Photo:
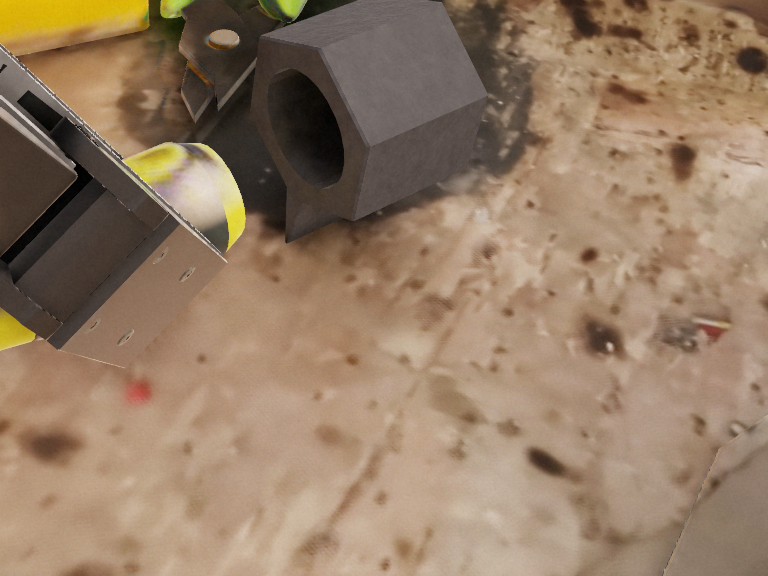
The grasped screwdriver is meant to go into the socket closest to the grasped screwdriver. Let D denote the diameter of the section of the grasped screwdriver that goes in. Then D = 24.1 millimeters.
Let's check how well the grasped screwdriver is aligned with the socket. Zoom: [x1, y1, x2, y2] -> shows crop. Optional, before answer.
[210, 0, 510, 300]
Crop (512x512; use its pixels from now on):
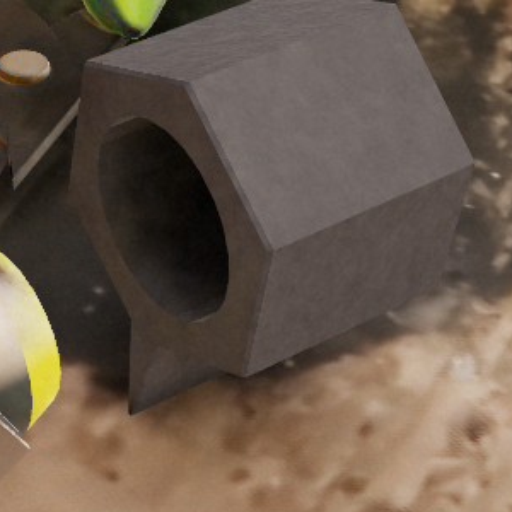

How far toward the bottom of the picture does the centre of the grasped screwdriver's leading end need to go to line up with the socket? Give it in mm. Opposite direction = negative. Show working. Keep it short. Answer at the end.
Leading end at [21, 320], socket at [161, 220]
Gap along the axis ≈ 21.0 mm
Pushed straight in, it lands at [173, 255]
Its miss has a component of 36.8 px toward the bottom of the picture
Scale that way ≈ 8.78 px/mm
Offset = 36.8 / 8.78 = 4.2 mm
Answer: -4.2

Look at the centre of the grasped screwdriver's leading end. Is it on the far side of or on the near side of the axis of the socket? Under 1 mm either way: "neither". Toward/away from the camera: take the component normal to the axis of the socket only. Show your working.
Leading end at [21, 320], socket at [161, 220]
Gap along the axis ≈ 21.0 mm
Pushed straight in, it lands at [173, 255]
Its miss has a component of 2.8 px to the far side
Scale that way ≈ 4.34 px/mm
Offset = 2.8 / 4.34 = 0.6 mm
Answer: neither

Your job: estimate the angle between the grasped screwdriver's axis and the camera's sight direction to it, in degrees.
65

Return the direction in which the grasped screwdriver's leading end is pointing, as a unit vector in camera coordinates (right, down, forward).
[0.77, -0.41, 0.49]

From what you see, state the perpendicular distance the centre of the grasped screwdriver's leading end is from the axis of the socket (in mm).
4.2
